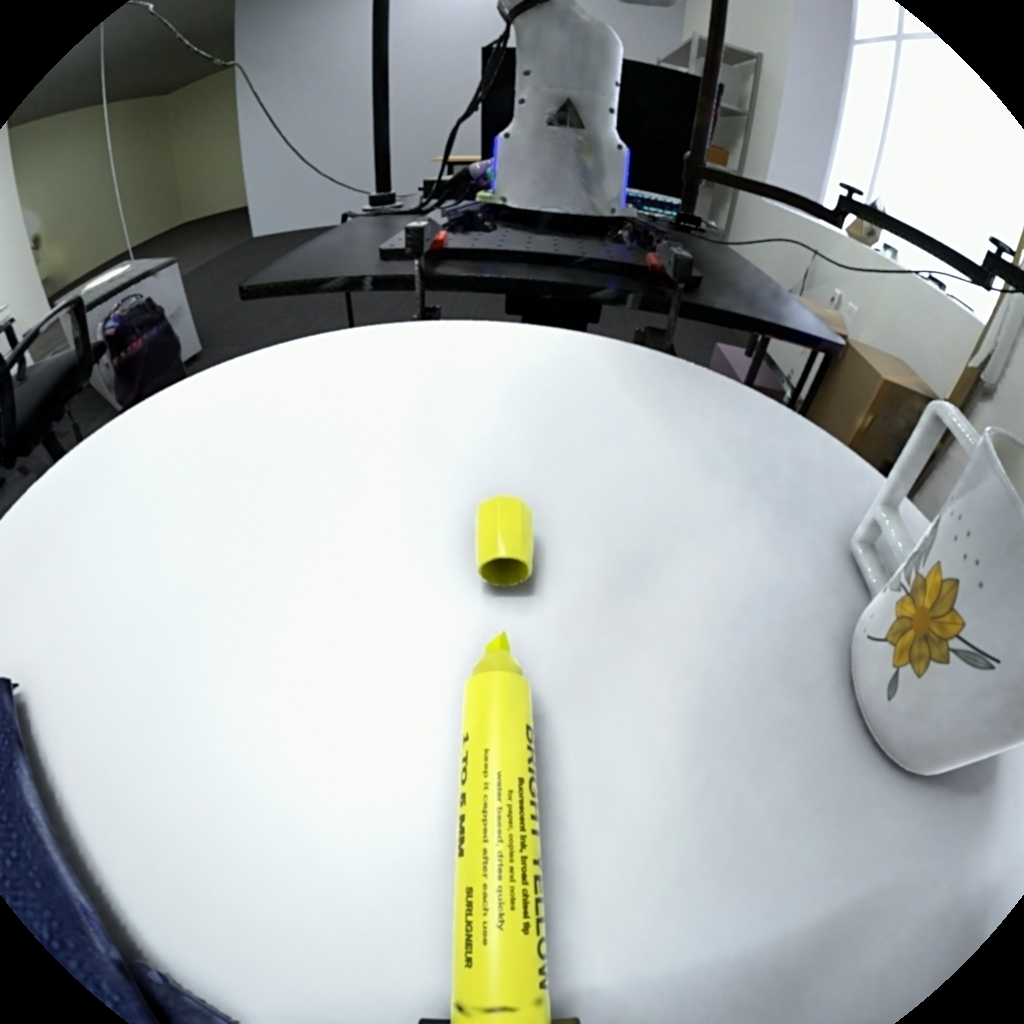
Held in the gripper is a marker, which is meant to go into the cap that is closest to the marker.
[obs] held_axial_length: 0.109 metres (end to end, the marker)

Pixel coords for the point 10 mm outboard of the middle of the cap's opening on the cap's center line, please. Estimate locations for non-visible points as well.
[505, 600]
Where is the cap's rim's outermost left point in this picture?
[480, 572]
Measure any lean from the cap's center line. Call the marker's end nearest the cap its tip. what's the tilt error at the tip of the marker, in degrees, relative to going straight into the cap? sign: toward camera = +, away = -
-9°
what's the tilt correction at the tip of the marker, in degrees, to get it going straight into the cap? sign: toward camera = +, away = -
+9°
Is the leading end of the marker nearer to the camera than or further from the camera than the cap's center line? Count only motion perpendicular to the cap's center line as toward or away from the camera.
Nearer
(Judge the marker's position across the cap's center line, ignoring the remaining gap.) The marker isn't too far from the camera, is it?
No, it isn't.
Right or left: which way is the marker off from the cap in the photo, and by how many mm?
Left, 1.9 mm
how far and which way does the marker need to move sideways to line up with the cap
1.9 mm right
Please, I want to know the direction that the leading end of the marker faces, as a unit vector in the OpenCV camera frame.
[-0.02, -0.63, 0.78]
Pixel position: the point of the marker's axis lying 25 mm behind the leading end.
[499, 720]
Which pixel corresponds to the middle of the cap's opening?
[504, 571]
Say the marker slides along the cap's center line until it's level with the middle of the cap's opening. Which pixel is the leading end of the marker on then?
[498, 563]
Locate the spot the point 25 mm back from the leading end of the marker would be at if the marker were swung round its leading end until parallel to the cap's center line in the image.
[500, 725]
